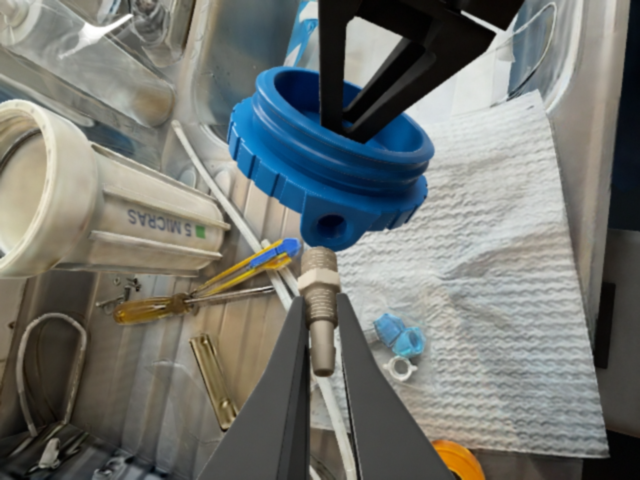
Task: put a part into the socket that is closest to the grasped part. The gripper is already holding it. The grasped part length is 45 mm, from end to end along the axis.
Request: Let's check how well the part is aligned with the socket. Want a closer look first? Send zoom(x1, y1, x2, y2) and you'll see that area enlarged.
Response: zoom(190, 160, 410, 380)
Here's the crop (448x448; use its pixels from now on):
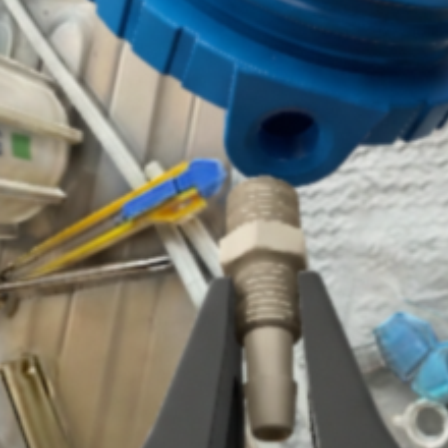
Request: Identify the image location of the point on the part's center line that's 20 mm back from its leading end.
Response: (266, 289)
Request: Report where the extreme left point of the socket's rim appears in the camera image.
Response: (248, 145)
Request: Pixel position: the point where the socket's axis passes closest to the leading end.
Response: (296, 217)
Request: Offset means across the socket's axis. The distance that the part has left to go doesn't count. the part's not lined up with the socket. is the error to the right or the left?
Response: to the left
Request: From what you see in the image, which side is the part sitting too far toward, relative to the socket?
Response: The left
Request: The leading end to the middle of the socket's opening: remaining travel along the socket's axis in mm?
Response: 22.5 mm
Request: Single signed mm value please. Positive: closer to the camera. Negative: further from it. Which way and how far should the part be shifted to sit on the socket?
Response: -5.6
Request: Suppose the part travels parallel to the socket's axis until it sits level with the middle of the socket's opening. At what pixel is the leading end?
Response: (259, 123)
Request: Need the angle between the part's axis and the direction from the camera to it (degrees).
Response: 49
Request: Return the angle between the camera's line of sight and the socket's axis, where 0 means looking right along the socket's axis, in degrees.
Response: 40
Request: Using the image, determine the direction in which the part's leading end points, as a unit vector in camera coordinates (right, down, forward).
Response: [-0.03, -0.72, 0.69]
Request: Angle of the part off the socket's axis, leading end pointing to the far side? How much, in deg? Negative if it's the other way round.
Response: -5
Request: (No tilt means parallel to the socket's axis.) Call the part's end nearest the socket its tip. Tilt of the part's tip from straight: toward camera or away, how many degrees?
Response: Toward, 5°
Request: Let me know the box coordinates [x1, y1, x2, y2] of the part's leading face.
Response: [226, 174, 298, 221]
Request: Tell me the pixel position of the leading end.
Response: (262, 198)
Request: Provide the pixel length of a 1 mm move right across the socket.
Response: 4.7
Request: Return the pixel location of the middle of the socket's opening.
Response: (289, 142)
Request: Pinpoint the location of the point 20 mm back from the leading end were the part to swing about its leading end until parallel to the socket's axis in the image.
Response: (266, 283)
